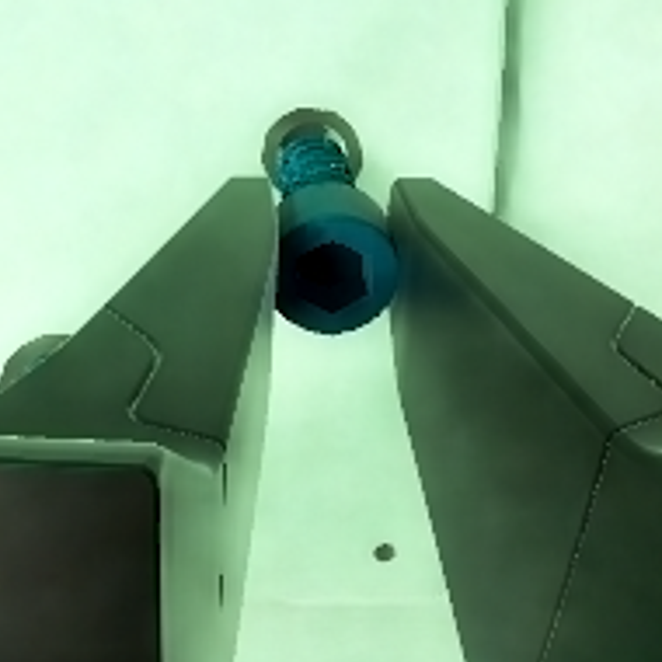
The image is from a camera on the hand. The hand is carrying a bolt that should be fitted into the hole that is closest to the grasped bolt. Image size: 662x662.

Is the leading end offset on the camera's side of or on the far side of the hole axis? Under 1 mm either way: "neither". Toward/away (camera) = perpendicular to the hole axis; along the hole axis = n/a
camera's side
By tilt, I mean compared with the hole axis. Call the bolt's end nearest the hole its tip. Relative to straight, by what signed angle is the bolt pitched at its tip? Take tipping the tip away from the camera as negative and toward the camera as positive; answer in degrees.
+6°
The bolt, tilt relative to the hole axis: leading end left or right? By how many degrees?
left, 1°
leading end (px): [312, 166]
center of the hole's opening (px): [311, 156]
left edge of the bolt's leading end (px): [276, 170]
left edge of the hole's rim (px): [277, 159]
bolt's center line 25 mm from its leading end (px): [328, 265]
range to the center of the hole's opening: 14.2 cm
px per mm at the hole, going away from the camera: 7.5
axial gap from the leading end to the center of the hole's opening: 12.2 mm
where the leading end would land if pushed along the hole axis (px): [309, 139]
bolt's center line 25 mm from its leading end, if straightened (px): [320, 239]
